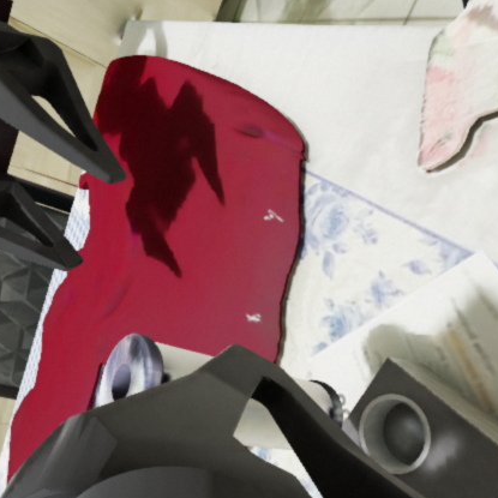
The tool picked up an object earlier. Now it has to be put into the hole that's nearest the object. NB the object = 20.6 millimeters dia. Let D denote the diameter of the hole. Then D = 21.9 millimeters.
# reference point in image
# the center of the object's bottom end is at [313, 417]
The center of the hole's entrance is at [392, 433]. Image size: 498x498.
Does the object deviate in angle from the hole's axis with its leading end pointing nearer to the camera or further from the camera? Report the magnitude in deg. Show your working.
Leading end at [313, 417]
50 mm back along its center line: [160, 390]
If it were straight, that would be at [156, 413]
The difference has a component of 3.0 px nearer to the camera
At about 2.35 px/mm, that's 3.0 / 2.35 = 1.3 mm
Its back end leans asin(1.3 / 50) = 1° that way, so its leading end points further from the camera
Answer: Further, 1 deg

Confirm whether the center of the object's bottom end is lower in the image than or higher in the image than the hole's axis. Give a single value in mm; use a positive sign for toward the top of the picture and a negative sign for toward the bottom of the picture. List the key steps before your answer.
Leading end at [313, 417], hole at [392, 433]
Gap along the axis ≈ 34.5 mm
Pushed straight in, it lands at [383, 419]
Its miss has a component of 14.3 px toward the top of the picture
Scale that way ≈ 3.12 px/mm
Offset = 14.3 / 3.12 = 4.6 mm
Answer: 4.6

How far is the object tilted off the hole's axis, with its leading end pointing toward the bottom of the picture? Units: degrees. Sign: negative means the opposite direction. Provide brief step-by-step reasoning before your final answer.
Leading end at [313, 417]
50 mm back along its center line: [160, 390]
If it were straight, that would be at [156, 413]
The difference has a component of 23.4 px toward the top of the picture
At about 4.78 px/mm, that's 23.4 / 4.78 = 4.9 mm
Its back end leans asin(4.9 / 50) = 6° that way, so its leading end points toward the bottom of the picture
Answer: 6

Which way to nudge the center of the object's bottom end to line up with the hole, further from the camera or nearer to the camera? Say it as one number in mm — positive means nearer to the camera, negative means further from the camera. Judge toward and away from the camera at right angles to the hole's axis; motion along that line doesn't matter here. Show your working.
Leading end at [313, 417], hole at [392, 433]
Gap along the axis ≈ 34.5 mm
Pushed straight in, it lands at [383, 419]
Its miss has a component of 8.1 px further from the camera
Scale that way ≈ 2.75 px/mm
Offset = 8.1 / 2.75 = 2.9 mm
Answer: 2.9

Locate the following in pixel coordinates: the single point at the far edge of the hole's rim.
[363, 432]

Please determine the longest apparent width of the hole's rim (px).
70 px

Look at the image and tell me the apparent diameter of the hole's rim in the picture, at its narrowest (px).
61 px

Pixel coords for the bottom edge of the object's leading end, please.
[312, 455]

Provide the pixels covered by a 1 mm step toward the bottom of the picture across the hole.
3.2

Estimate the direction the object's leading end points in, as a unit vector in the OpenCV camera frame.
[0.76, 0.22, 0.61]
